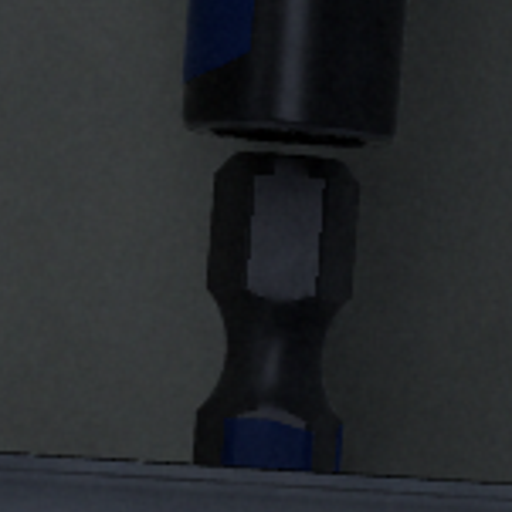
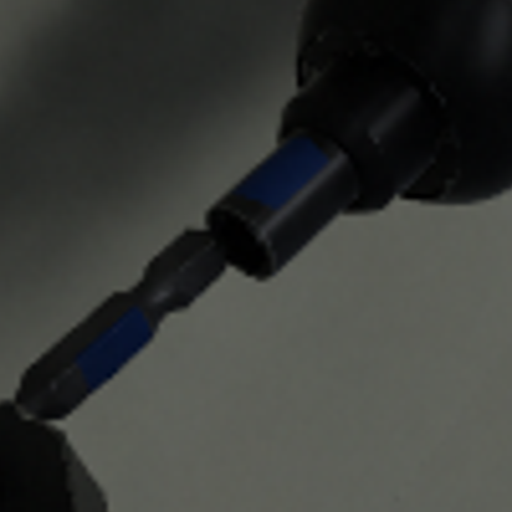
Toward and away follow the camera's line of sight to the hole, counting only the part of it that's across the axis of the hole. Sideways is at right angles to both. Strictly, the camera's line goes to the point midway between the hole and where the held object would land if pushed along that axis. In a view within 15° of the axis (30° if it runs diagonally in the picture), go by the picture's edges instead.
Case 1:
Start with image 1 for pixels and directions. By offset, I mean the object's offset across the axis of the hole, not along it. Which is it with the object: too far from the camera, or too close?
Too far from the camera, 4.9 mm.
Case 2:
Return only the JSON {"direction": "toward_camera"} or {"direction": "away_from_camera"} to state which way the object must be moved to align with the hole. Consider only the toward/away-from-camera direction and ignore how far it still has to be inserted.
{"direction": "toward_camera"}
